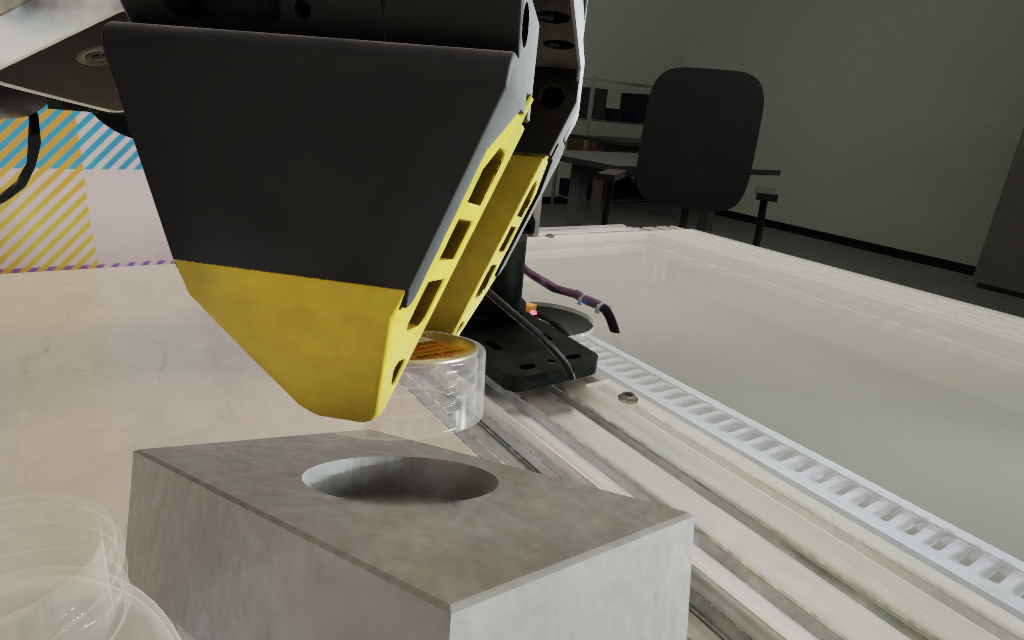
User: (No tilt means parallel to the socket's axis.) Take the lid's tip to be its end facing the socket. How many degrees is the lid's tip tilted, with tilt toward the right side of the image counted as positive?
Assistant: 2.2°

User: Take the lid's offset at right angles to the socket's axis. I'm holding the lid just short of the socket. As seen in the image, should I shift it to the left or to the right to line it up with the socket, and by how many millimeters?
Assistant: To the right, 2.6 mm

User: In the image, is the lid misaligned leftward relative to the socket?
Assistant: Yes

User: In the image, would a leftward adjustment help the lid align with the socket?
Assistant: No

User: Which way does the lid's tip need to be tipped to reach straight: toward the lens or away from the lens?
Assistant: Toward the lens, by 9.6°.
